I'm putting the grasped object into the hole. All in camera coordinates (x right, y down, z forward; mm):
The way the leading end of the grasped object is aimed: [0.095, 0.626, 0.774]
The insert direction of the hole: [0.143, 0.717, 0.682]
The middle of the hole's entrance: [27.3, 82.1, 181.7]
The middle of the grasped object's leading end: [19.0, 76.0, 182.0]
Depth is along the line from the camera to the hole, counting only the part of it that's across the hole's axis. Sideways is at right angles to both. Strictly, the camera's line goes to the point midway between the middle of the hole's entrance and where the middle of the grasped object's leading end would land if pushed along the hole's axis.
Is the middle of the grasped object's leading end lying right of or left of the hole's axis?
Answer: Left

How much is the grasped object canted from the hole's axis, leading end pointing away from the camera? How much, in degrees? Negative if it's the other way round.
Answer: 8

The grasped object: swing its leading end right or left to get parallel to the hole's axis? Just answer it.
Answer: Right

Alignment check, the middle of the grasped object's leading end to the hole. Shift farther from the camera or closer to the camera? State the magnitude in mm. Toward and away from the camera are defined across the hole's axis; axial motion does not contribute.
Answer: 4.8 mm closer
